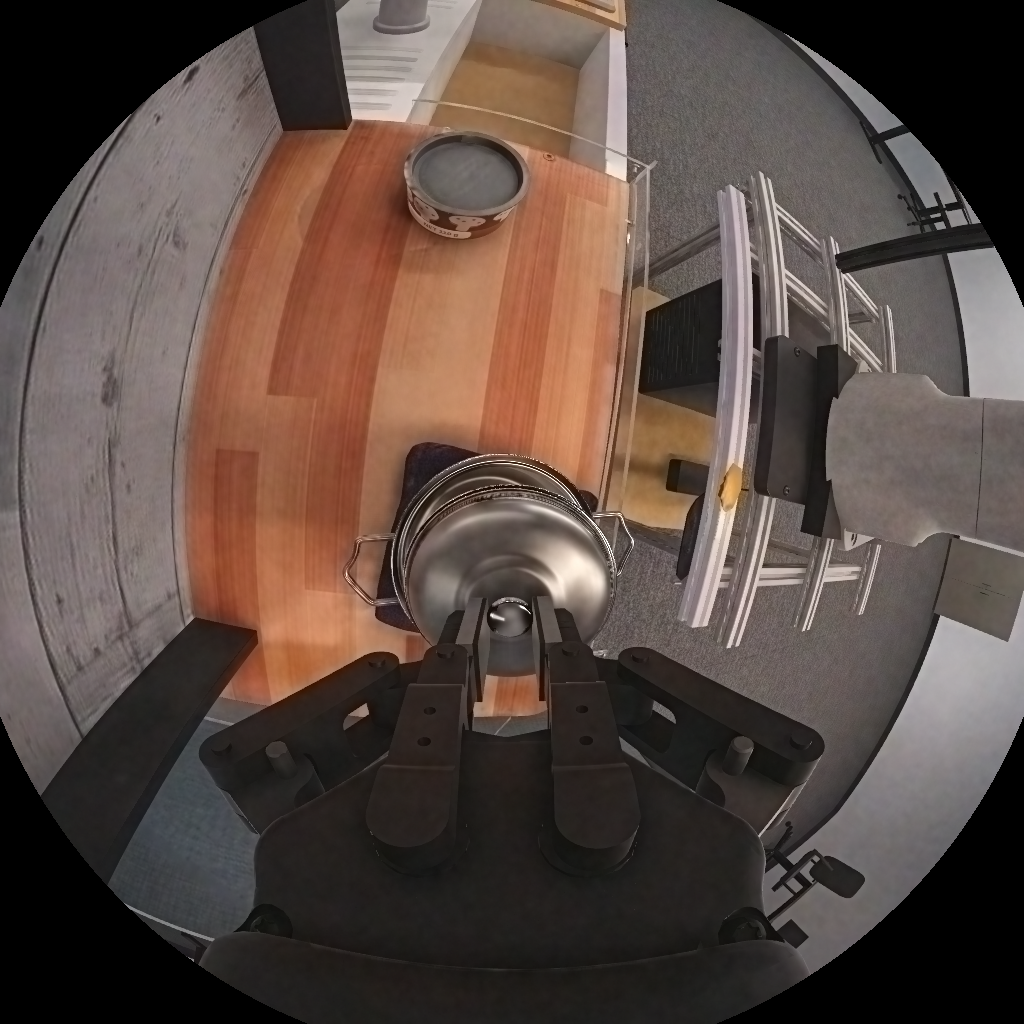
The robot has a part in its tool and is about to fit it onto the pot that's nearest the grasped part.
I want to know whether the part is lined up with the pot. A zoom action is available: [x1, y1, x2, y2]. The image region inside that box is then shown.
[330, 440, 670, 780]
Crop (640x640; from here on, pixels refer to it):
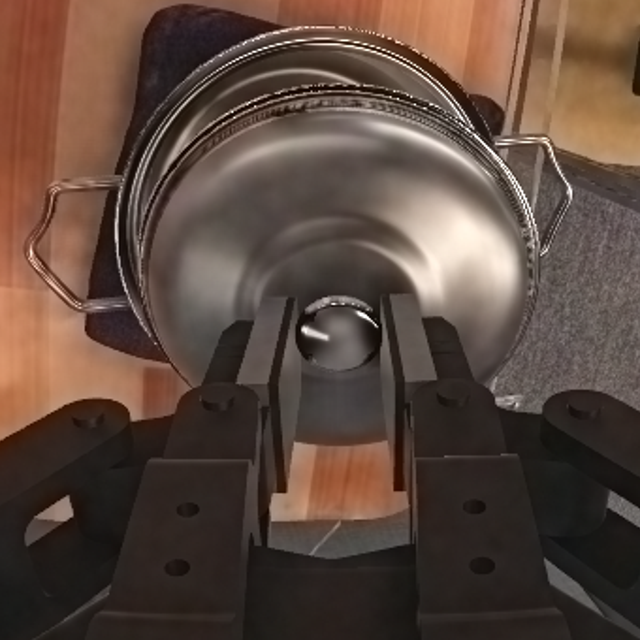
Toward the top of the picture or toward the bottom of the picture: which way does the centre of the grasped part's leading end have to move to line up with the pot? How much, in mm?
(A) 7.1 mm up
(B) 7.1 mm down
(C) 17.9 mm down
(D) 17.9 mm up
A
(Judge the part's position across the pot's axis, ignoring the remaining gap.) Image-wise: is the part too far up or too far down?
Too far down
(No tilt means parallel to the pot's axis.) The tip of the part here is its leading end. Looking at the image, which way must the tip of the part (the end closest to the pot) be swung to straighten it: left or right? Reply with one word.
left
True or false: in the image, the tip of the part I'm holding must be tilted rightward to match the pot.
False
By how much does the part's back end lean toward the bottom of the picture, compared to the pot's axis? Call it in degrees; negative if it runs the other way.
5
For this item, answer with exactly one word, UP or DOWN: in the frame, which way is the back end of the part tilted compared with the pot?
DOWN
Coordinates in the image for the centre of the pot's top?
(320, 230)
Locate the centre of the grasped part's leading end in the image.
(338, 285)
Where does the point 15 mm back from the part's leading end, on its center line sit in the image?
(338, 319)
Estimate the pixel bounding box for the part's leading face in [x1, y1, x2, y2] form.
[137, 82, 540, 443]
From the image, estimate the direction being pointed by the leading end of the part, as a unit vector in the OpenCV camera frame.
[-0.01, -0.26, 0.96]
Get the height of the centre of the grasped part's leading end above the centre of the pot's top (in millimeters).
18.4
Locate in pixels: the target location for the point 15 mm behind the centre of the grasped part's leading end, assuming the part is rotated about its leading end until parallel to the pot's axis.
(358, 312)
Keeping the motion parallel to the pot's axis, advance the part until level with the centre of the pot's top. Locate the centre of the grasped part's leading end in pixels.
(318, 258)
